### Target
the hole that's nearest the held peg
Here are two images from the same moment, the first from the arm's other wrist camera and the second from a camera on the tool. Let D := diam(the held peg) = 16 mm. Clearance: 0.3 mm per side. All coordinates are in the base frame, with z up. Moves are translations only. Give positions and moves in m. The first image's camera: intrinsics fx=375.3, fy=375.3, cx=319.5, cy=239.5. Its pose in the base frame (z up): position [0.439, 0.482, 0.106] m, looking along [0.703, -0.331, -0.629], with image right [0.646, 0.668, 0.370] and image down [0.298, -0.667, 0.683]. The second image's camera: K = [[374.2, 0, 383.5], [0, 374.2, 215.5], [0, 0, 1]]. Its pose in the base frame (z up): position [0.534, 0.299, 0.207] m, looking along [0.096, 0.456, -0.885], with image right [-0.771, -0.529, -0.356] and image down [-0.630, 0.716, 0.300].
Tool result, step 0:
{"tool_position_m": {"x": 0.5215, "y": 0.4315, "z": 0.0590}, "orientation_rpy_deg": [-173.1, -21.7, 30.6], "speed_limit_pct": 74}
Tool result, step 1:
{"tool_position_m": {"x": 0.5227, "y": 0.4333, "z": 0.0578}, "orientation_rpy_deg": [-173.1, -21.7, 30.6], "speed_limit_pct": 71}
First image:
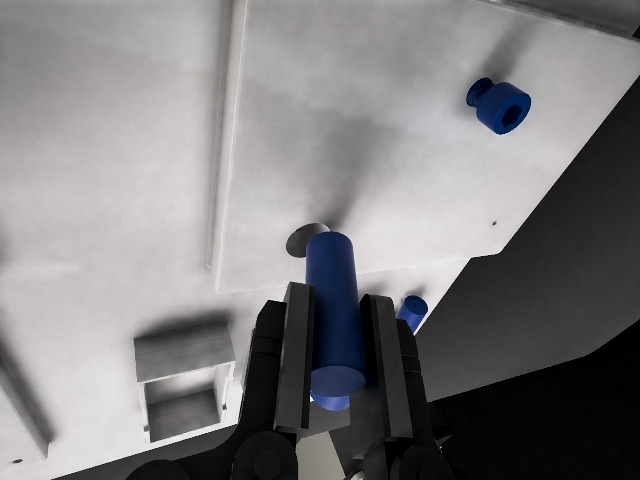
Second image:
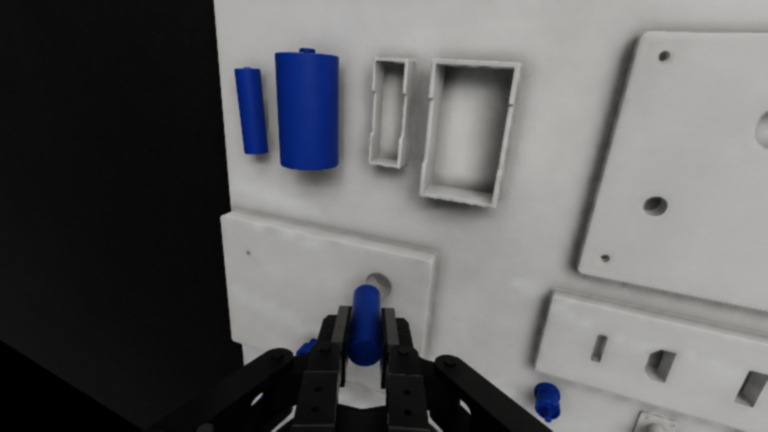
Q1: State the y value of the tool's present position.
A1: 0.4333
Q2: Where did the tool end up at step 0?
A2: {"x": 0.5215, "y": 0.4315, "z": 0.0590}
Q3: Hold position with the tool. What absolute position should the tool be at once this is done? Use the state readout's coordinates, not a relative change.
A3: {"x": 0.5227, "y": 0.4333, "z": 0.0578}
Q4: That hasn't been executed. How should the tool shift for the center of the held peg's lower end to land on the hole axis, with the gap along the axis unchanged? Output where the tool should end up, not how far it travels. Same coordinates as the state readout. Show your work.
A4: Now at {"x": 0.5227, "y": 0.4333, "z": 0.0578}
Move by {"x": -0.0016, "y": -0.0052, "z": 0.0000}
x: 0.5227 - 0.0016 = 0.5211
y: 0.4333 - 0.0052 = 0.4281
z: 0.0578 + 0.0000 = 0.0578
=> {"x": 0.5211, "y": 0.4281, "z": 0.0578}
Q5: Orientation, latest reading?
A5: [-173.1, -21.7, 30.6]
